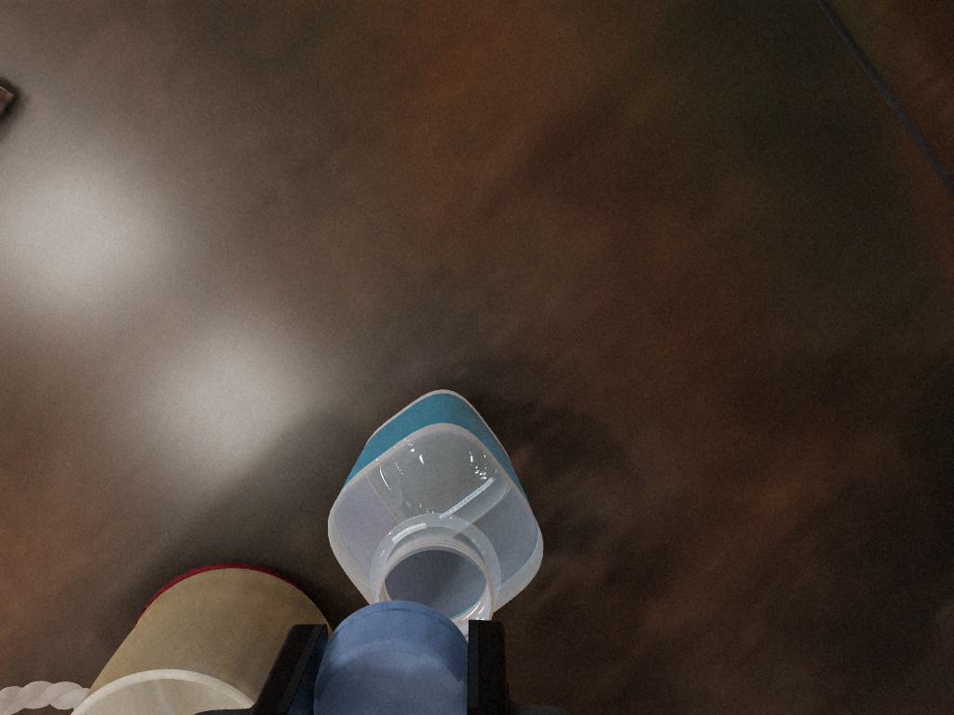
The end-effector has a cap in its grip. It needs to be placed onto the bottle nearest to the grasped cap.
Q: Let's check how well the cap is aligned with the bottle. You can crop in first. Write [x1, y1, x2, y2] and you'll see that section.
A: [250, 345, 620, 715]
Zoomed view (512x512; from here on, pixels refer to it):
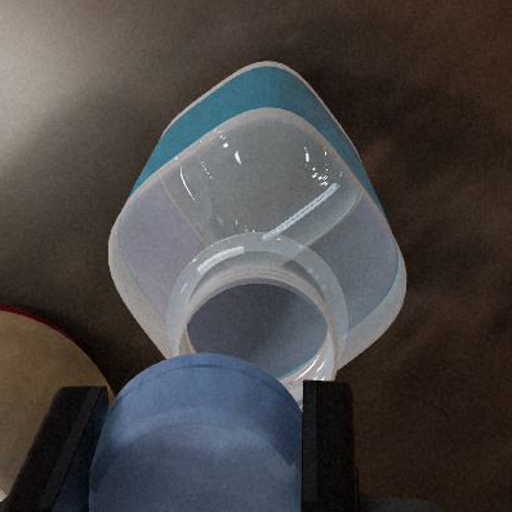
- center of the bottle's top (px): [256, 357]
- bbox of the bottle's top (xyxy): [173, 277, 338, 437]
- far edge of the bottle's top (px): [250, 438]
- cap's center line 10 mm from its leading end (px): [199, 490]
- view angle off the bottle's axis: 22 degrees
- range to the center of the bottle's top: 18.5 cm
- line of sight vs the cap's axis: 33 degrees
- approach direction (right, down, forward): [-0.04, -0.07, 1.00]
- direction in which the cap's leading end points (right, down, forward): [-0.02, -0.19, 0.98]
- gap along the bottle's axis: 17.4 mm
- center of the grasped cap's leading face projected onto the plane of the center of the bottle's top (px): [211, 398]

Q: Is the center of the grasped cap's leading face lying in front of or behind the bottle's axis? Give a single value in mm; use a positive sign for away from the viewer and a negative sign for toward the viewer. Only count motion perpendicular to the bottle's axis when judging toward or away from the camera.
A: +7.2

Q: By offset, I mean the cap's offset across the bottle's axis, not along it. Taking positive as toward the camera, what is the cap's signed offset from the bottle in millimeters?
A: -7.2 mm

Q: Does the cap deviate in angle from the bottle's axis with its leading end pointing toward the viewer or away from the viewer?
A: toward

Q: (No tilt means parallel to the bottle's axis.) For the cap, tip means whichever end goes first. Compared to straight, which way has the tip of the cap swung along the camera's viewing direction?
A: Toward the camera
